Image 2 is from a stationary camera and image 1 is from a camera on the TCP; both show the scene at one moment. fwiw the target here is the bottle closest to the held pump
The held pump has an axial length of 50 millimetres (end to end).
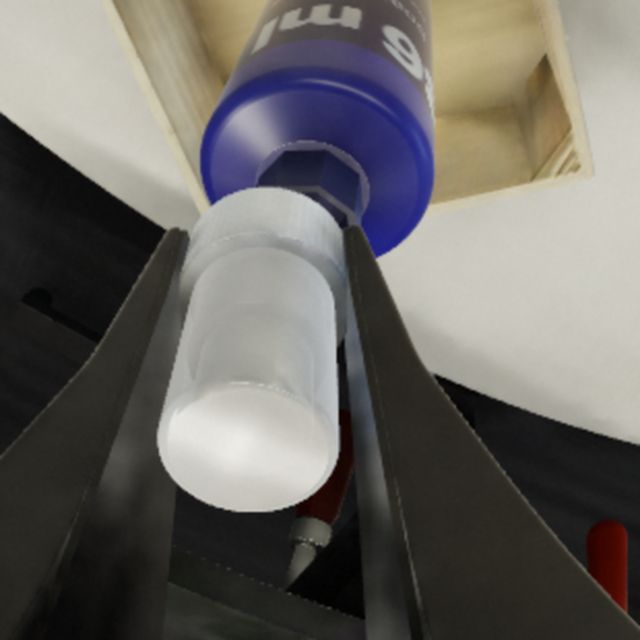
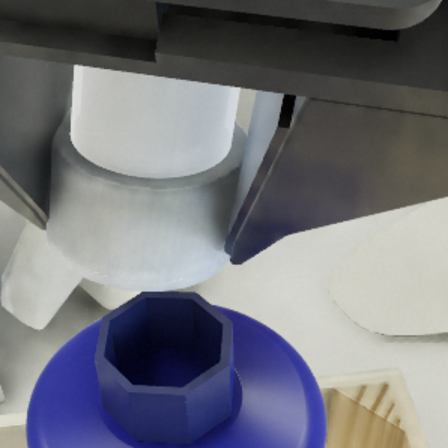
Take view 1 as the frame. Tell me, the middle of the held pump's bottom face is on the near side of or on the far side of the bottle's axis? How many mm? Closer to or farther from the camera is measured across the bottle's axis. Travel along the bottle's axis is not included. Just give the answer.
4.9 mm to the near side

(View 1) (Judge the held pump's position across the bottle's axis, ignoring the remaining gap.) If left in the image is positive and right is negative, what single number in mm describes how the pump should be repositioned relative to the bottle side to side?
-4.8 mm

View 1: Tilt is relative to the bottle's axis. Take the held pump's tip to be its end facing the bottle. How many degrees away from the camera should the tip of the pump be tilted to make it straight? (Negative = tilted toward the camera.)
-13°

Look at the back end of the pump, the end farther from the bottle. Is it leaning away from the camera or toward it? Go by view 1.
Toward it

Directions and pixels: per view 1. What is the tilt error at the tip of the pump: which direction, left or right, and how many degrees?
Left, 5°

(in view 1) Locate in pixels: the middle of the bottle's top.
(302, 231)

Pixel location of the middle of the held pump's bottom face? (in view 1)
(267, 261)

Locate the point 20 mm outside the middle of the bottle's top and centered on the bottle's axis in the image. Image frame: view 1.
(286, 300)

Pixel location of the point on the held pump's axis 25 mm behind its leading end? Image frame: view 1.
(259, 340)

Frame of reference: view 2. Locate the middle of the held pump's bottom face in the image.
(139, 234)

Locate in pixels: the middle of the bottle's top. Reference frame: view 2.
(163, 340)

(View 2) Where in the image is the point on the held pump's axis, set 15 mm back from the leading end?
(148, 147)

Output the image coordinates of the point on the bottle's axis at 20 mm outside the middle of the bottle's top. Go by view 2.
(154, 251)

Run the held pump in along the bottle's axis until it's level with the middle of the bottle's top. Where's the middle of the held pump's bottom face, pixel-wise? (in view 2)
(147, 310)

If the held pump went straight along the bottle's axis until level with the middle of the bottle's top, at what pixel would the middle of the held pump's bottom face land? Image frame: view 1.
(282, 205)
